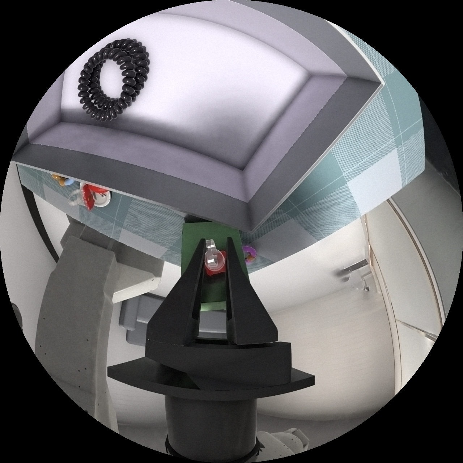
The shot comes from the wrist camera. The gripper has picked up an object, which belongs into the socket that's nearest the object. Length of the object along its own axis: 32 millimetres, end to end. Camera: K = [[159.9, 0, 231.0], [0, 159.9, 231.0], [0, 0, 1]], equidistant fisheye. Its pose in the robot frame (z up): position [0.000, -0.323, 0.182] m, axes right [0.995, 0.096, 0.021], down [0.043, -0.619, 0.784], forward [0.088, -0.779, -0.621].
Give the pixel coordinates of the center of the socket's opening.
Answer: (216, 265)

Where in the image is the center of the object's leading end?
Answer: (215, 262)

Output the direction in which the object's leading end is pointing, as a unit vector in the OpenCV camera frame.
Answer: [0.06, 0.49, 0.87]

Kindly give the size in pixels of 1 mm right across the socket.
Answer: 1.1

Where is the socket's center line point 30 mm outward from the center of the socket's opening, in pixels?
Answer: (216, 246)

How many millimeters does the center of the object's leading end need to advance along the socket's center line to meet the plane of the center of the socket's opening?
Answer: 4.2 mm

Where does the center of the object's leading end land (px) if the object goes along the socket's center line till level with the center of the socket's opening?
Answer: (215, 265)

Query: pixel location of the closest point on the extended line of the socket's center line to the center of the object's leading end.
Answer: (216, 263)

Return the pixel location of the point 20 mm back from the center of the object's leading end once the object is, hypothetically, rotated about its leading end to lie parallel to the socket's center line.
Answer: (216, 250)

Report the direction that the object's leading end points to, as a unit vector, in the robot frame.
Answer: [0.15, -0.98, -0.15]

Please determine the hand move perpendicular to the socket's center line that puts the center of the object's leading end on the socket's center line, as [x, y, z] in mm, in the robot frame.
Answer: [0.4, 0.0, 0.2]

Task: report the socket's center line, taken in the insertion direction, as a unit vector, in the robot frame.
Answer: [0.00, -1.00, 0.00]

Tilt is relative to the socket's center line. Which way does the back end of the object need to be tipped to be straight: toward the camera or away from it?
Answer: The back end needs to be tipped away from the camera.

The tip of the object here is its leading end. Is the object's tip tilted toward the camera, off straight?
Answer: No.

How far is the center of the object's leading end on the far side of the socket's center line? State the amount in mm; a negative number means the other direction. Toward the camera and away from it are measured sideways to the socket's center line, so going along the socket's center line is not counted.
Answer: 0.2

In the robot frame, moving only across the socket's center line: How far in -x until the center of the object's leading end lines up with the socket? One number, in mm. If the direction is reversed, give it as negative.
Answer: -0.4

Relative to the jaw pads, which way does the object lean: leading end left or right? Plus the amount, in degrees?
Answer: 9° right

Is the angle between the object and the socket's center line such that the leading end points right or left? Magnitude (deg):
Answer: 9° right

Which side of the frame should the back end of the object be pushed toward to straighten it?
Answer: Right
